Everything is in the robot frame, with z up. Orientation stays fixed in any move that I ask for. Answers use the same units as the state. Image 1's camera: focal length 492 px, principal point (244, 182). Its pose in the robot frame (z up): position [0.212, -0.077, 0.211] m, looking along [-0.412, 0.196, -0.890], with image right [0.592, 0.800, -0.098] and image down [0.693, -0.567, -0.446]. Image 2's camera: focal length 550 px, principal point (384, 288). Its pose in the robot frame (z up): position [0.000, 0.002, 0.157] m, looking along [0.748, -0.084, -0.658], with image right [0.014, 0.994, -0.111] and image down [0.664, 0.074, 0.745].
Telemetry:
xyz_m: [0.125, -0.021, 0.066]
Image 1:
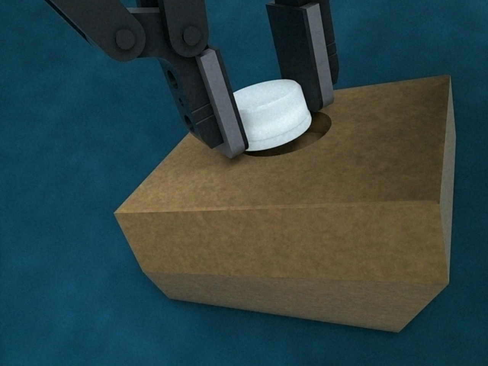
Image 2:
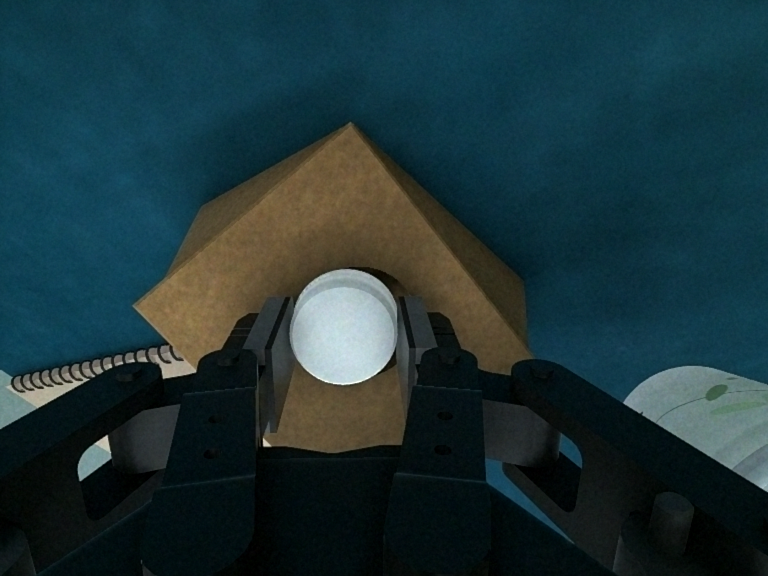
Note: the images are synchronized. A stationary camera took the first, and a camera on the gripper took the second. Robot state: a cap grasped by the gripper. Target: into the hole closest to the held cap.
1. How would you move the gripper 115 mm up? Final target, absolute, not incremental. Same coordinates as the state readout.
[0.125, -0.021, 0.181]
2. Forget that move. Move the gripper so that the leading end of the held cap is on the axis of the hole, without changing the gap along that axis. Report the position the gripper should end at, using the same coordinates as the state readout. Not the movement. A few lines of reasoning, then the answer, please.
Now at [0.125, -0.021, 0.066]
Move by [0.002, 0.004, 0.001]
x: 0.125 + 0.002 = 0.127
y: -0.021 + 0.004 = -0.017
z: 0.066 + 0.001 = 0.067
So: [0.127, -0.017, 0.067]
